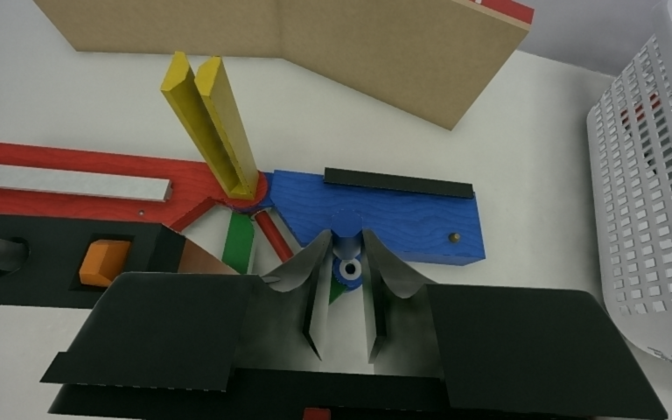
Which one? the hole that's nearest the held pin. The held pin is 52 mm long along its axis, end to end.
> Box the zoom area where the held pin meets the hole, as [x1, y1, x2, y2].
[300, 210, 400, 310]
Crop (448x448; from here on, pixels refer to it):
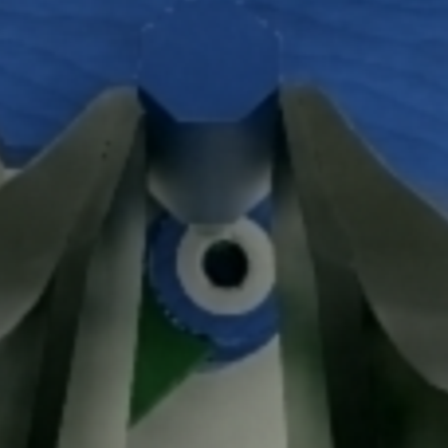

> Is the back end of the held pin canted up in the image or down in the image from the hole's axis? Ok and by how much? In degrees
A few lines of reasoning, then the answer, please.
Leading end at (208, 231)
50 mm back along its center line: (208, 69)
If it were straight, that would be at (276, 141)
The difference has a component of 73.9 px up in the image
At about 8.51 px/mm, that's 73.9 / 8.51 = 8.7 mm
Its back end leans asin(8.7 / 50) = 10° that way, so its leading end points down in the image
Answer: 10° up

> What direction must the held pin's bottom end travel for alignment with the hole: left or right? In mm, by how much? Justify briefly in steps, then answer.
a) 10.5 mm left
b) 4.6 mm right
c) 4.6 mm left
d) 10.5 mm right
Leading end at (208, 231), hole at (226, 263)
Gap along the axis ≈ 11.5 mm
Pushed straight in, it lands at (197, 245)
Its miss has a component of 28.4 px left
Scale that way ≈ 6.23 px/mm
Offset = 28.4 / 6.23 = 4.6 mm
Answer: b

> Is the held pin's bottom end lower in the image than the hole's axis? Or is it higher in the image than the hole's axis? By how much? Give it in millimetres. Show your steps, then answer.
Leading end at (208, 231), hole at (226, 263)
Gap along the axis ≈ 11.5 mm
Pushed straight in, it lands at (197, 245)
Its miss has a component of 16.9 px up in the image
Scale that way ≈ 6.34 px/mm
Offset = 16.9 / 6.34 = 2.7 mm
Answer: 2.7 mm higher

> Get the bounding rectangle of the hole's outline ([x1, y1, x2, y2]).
[199, 235, 253, 290]

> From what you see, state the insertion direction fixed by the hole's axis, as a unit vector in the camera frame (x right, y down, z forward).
[-0.11, 0.38, 0.92]
